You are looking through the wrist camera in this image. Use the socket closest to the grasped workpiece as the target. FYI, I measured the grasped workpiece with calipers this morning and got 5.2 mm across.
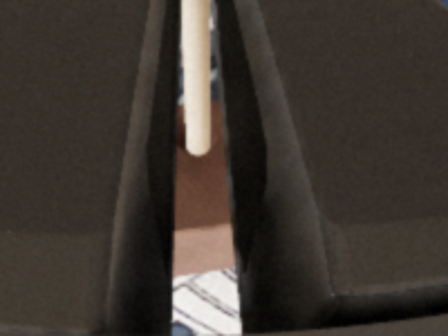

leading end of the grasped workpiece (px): x=198, y=147
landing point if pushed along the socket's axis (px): x=195, y=159
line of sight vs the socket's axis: 38°

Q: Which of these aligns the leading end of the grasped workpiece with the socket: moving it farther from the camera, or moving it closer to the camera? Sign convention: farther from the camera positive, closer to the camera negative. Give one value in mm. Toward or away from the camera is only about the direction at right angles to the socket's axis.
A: 6.9

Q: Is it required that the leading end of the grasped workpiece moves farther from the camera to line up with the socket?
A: yes
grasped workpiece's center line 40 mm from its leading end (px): x=195, y=11
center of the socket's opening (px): x=193, y=133

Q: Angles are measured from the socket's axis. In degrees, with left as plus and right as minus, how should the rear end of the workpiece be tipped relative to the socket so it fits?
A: -9°

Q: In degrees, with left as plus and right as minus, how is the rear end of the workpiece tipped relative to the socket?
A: +9°
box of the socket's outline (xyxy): [170, 115, 216, 153]

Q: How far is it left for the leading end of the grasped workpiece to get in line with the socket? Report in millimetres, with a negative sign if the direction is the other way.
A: 1.8

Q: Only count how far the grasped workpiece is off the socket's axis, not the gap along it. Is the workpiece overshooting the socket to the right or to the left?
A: right
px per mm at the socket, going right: 4.3
